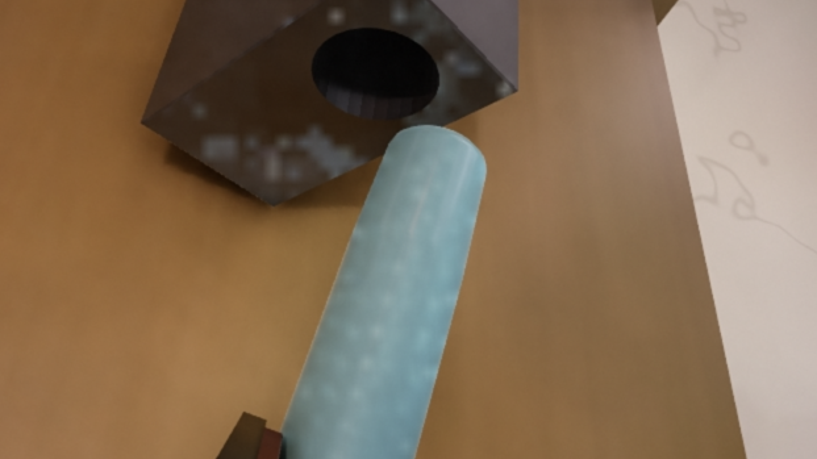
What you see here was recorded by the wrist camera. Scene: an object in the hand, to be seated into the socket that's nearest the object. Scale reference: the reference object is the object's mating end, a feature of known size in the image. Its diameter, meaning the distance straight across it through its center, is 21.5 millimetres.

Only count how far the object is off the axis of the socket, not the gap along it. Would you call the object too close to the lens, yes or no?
No

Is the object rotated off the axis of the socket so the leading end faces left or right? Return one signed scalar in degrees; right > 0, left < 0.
11

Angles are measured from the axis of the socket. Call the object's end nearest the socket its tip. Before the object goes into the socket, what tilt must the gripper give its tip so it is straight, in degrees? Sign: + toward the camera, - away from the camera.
-6°

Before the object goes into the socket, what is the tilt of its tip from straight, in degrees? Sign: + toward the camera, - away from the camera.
+6°
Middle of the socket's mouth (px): (375, 77)
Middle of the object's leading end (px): (440, 149)
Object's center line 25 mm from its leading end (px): (405, 261)
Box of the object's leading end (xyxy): [394, 119, 486, 177]
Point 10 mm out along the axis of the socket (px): (369, 114)
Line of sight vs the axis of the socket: 46°
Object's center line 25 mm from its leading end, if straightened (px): (431, 260)
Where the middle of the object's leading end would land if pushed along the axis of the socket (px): (445, 89)
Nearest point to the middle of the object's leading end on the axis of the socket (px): (366, 137)
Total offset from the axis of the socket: 14.6 mm
